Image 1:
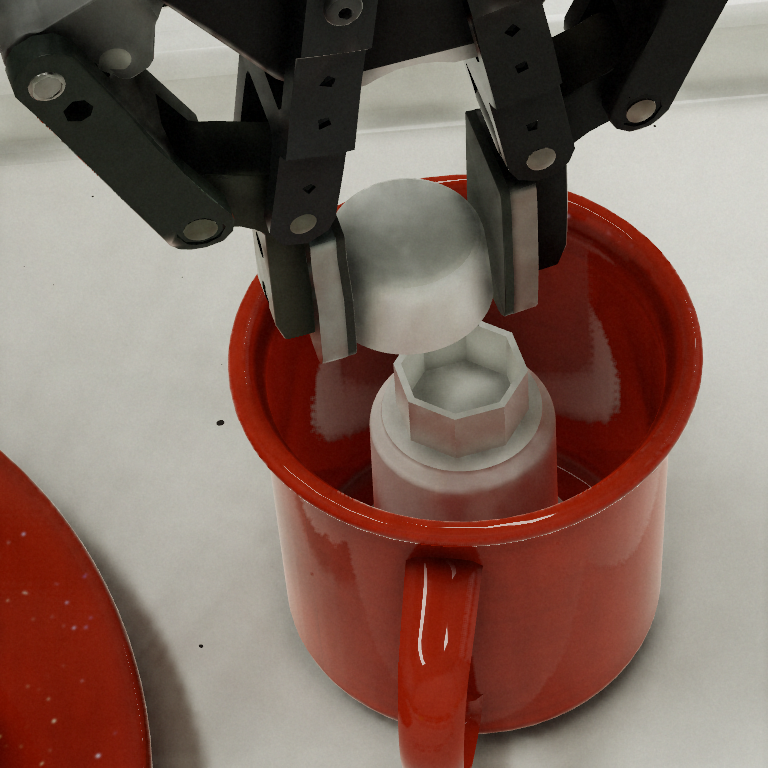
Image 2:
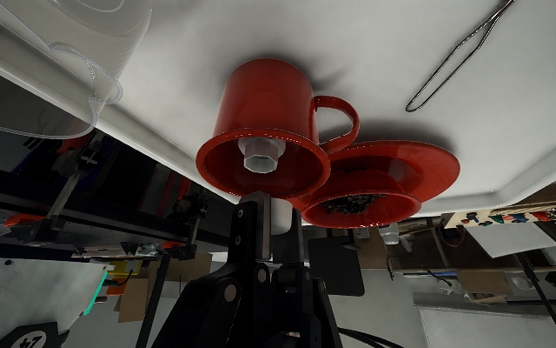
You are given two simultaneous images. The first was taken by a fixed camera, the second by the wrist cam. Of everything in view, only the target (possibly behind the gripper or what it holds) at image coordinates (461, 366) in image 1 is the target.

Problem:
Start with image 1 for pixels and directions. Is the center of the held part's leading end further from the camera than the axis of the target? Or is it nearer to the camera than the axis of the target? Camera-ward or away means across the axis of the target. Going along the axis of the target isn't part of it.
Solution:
Nearer

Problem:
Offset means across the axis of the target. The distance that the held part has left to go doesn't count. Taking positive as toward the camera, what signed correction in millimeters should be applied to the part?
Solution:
-5 mm

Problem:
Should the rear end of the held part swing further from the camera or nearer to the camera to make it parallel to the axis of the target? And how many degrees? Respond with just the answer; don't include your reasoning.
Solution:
1° further

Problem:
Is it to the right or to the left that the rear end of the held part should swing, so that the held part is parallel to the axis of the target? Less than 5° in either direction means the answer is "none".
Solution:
none
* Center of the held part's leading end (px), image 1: [408, 287]
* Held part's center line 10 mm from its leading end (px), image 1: [405, 253]
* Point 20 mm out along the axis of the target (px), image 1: [459, 300]
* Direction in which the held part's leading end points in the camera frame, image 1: [0.06, 0.62, 0.79]
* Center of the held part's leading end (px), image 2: [269, 206]
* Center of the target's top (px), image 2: [260, 164]
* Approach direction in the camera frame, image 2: [0.02, -0.87, 0.49]
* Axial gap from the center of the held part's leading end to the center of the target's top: 30 mm
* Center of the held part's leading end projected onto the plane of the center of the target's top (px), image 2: [271, 169]
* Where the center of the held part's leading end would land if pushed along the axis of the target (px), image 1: [414, 387]
